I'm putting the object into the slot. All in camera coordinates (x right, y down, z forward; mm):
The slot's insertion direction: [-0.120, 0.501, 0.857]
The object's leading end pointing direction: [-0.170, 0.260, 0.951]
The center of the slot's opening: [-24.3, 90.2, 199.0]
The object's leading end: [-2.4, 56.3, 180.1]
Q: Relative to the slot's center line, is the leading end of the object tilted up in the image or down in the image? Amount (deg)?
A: 15° up

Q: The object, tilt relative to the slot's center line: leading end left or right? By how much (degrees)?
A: 3° left

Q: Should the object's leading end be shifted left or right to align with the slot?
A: left

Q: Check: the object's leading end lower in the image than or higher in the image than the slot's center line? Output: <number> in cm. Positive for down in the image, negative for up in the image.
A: -2.0
